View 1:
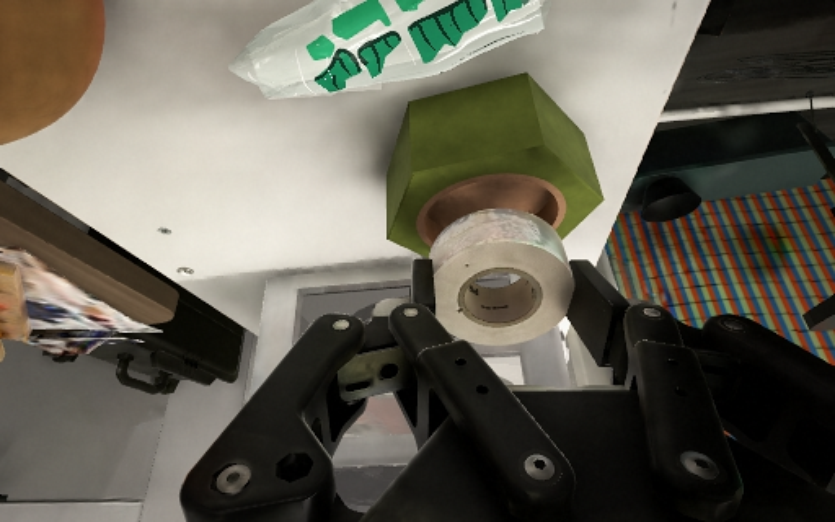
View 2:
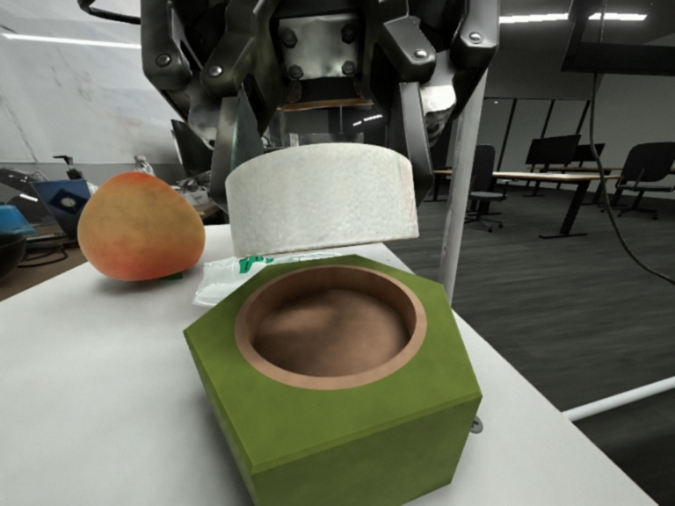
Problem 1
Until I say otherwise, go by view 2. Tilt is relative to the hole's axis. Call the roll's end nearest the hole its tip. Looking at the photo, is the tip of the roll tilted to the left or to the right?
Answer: To the right.
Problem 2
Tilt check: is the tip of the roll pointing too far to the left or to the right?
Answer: right
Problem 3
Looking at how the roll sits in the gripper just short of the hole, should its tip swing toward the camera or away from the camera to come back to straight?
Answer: Its tip should swing 22° away from the camera.
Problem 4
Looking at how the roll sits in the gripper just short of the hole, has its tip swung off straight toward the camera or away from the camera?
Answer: Its tip has swung 22° toward the camera.
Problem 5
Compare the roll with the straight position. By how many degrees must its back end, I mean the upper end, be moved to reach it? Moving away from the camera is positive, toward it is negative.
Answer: -22°
